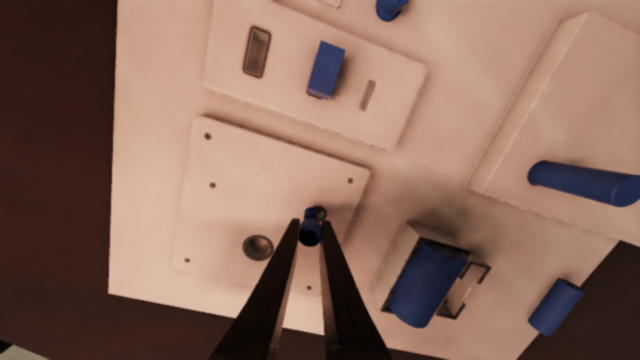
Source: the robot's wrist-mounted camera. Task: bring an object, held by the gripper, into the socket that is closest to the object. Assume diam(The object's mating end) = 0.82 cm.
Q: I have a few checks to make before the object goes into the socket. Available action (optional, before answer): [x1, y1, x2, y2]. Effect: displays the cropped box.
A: [260, 160, 360, 260]
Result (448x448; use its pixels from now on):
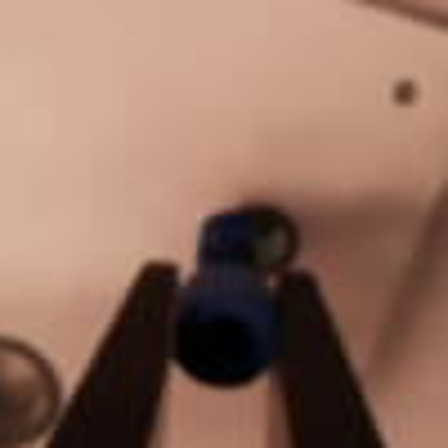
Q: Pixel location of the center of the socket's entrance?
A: (257, 243)
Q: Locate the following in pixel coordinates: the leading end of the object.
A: (226, 236)
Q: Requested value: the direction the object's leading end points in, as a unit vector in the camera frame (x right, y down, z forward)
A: [-0.04, -0.29, 0.96]
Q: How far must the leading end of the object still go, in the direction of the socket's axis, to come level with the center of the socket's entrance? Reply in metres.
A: 0.0027 m
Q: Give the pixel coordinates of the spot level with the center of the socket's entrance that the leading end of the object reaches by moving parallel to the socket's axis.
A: (226, 228)
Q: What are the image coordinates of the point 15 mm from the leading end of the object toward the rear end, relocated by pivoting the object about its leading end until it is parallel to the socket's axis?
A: (225, 288)
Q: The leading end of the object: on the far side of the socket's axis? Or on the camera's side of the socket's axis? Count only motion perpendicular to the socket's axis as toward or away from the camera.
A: Camera's side
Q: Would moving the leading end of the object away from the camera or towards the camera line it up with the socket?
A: Away
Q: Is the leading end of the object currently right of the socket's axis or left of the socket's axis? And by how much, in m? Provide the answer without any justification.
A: 0.0046 m left
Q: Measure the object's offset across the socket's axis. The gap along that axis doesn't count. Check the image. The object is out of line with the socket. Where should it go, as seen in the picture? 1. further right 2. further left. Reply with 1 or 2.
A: 1
